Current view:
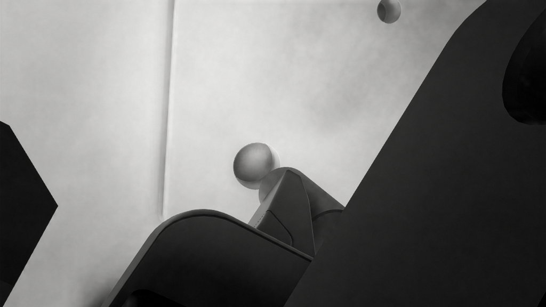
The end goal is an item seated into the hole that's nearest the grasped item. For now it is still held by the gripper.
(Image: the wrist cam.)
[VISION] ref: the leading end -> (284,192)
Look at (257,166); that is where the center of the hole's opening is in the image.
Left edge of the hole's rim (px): (233,166)
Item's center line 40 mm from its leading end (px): (322,232)
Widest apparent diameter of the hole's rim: 47 px
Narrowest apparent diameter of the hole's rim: 45 px
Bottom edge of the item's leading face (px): (284,218)
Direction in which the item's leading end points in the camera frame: [-0.21, -0.17, 0.96]
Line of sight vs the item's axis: 19 deg
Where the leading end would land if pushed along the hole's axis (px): (263,172)

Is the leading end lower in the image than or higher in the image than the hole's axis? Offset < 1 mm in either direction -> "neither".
Lower

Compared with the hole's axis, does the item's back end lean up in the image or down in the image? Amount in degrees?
Down, 1 deg
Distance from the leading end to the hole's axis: 3.4 mm
